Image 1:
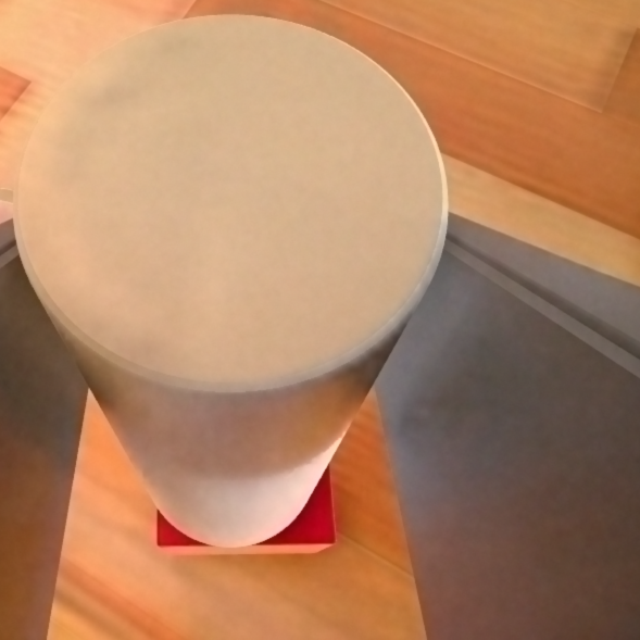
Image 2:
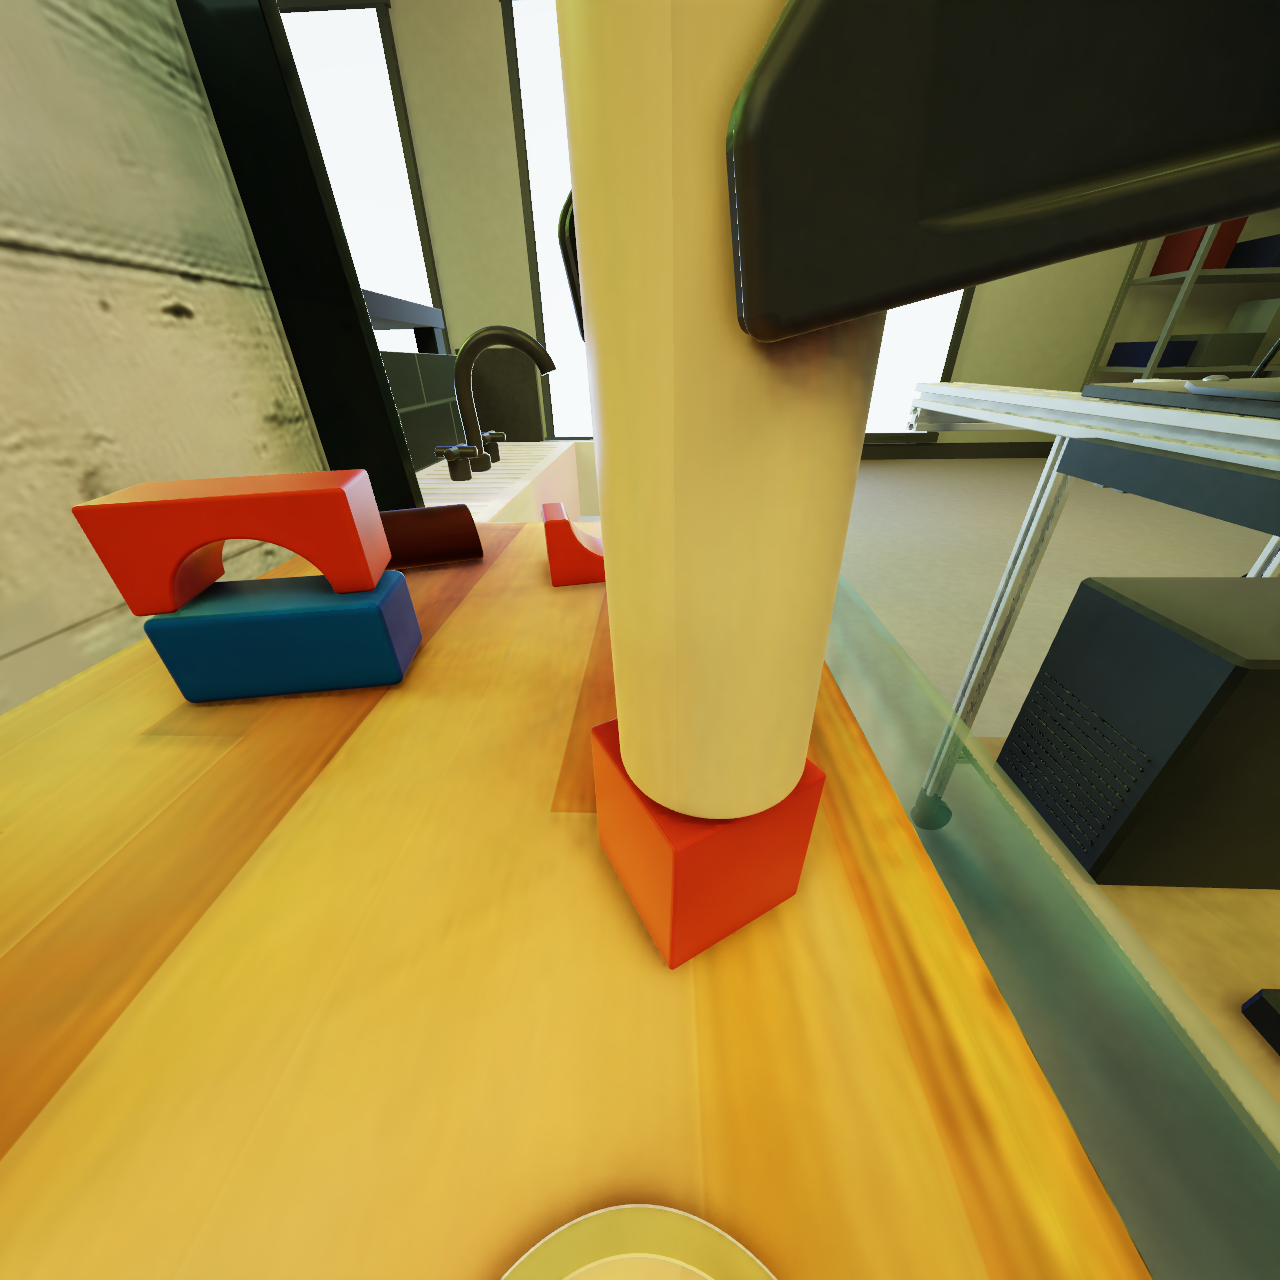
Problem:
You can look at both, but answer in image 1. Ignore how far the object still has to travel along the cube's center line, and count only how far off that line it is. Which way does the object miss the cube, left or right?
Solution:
left
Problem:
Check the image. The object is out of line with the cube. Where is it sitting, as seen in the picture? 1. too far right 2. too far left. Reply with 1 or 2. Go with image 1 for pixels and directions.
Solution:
2
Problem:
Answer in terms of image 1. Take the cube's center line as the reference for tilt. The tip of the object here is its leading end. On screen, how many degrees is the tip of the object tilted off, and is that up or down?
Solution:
2°, down
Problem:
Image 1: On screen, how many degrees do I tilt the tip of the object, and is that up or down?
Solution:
2°, up
